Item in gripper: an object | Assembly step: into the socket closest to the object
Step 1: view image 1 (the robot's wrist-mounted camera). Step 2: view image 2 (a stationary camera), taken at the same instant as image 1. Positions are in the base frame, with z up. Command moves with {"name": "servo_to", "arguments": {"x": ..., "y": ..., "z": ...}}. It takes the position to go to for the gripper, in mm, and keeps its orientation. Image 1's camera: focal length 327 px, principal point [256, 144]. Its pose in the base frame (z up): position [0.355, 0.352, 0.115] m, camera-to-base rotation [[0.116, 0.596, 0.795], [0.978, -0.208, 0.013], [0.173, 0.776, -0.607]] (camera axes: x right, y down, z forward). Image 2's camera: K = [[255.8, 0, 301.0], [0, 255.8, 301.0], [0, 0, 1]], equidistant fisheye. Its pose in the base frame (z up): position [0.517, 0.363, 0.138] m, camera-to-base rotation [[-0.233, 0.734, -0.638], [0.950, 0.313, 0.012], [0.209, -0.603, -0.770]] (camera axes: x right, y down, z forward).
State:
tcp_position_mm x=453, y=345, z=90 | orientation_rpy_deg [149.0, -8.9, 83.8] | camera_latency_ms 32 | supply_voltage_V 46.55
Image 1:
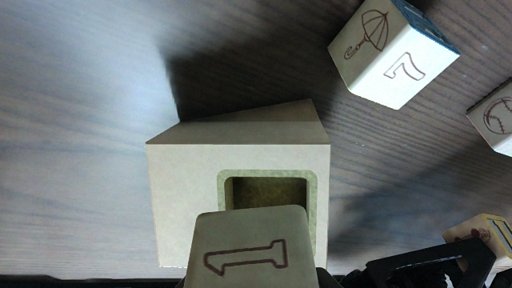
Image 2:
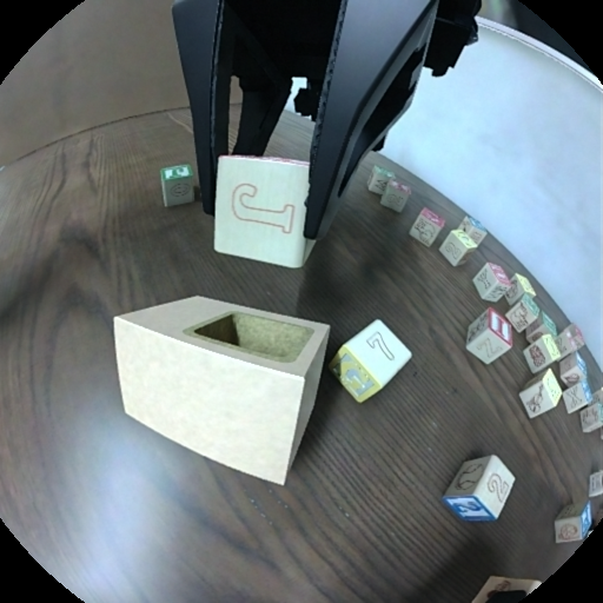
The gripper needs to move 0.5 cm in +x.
{"name": "servo_to", "arguments": {"x": 458, "y": 345, "z": 90}}
